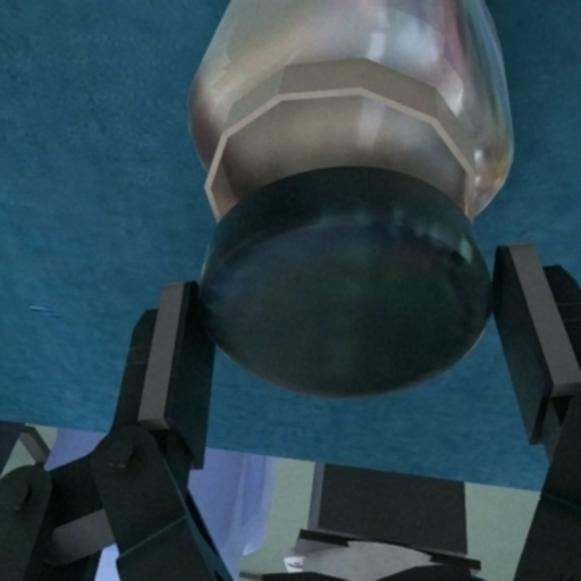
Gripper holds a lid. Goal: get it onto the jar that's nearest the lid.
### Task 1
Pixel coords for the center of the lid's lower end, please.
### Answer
x=342, y=279
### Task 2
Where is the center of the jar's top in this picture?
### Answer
x=338, y=208
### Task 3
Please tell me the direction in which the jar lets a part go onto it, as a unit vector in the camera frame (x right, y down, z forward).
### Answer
[0.14, -0.75, 0.64]
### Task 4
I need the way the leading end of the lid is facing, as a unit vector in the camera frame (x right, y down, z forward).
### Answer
[0.01, -0.74, 0.67]
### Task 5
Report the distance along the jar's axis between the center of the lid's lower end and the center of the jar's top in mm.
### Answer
6.4 mm
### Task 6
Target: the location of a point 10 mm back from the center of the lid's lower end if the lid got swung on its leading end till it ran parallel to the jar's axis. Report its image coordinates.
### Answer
x=338, y=312
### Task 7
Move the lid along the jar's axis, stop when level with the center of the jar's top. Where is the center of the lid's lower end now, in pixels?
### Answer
x=344, y=260
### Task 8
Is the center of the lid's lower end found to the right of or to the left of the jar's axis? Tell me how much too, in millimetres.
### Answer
3.1 mm right
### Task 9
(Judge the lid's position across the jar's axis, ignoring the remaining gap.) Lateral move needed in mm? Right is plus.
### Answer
-3.1 mm
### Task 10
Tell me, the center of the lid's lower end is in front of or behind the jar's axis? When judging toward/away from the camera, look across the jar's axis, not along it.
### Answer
Behind
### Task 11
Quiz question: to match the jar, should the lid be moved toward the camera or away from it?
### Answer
Toward it
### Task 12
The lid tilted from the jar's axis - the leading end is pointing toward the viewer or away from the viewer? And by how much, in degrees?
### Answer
2.0° away
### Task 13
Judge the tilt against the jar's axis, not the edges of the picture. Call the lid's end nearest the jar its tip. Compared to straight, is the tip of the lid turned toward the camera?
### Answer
No
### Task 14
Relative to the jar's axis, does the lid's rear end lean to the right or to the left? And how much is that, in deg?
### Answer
7.4° right
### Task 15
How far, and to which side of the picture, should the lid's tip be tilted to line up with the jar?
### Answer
7.4° to the right
